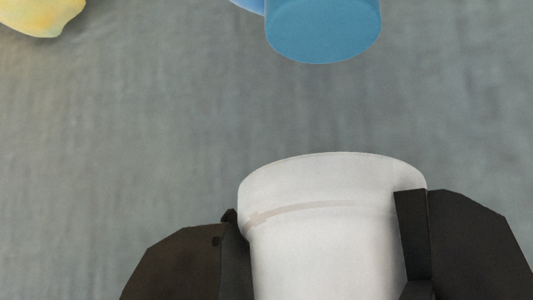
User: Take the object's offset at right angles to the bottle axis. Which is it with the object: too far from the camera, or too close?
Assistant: Too far from the camera, 10.1 mm.

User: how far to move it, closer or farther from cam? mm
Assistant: closer, 10.1 mm

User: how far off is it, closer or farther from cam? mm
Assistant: farther, 10.1 mm
